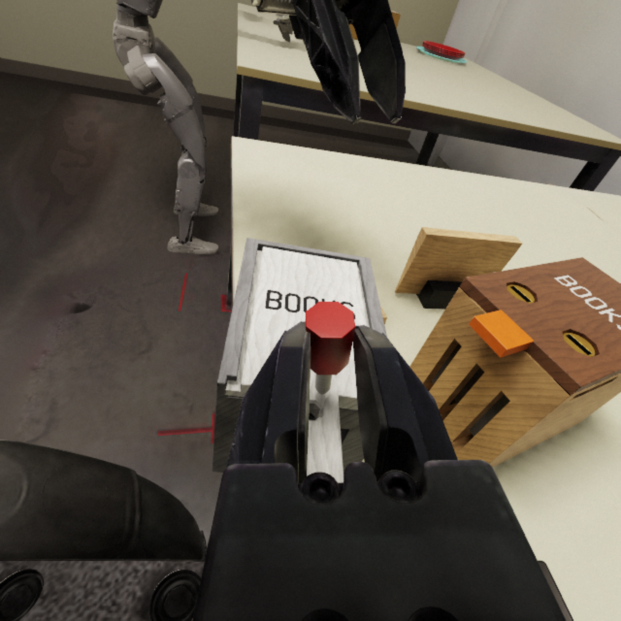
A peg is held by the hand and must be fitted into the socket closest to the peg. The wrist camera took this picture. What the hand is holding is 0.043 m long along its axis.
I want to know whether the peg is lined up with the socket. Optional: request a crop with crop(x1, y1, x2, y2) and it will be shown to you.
crop(270, 330, 370, 430)
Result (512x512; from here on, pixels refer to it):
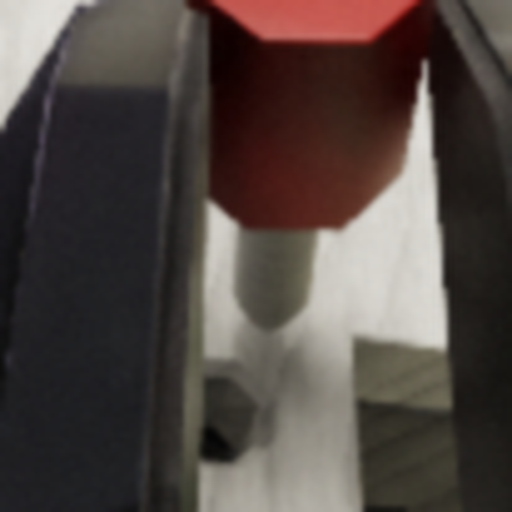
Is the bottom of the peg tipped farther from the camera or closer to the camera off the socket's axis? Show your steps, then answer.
If it were straight, the peg would be seen about 37° from end-on
It's seen about 31° from end-on
Its tail end leans 37 - 31 = 6° closer to the camera, so its bottom points farther from the camera
=> Farther
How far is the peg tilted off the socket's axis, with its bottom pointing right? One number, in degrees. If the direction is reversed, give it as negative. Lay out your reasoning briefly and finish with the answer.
Bottom at (268, 315)
30 mm back along its center line: (295, 75)
If it were straight, that would be at (370, 56)
The difference has a component of 63.0 px left
At about 15.4 px/mm, that's 63.0 / 15.4 = 4.1 mm
Its tail end leans asin(4.1 / 30) = 8° that way, so its bottom points right
=> 8
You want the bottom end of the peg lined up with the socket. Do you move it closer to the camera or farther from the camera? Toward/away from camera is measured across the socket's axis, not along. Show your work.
Bottom at (268, 315), socket at (215, 410)
Gap along the axis ≈ 3.2 mm
Pushed straight in, it lands at (259, 338)
Its miss has a component of 83.5 px farther from the camera
Scale that way ≈ 11.07 px/mm
Offset = 83.5 / 11.07 = 7.5 mm
=> Closer
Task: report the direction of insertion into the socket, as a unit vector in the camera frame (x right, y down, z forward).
[-0.20, 0.71, 0.67]
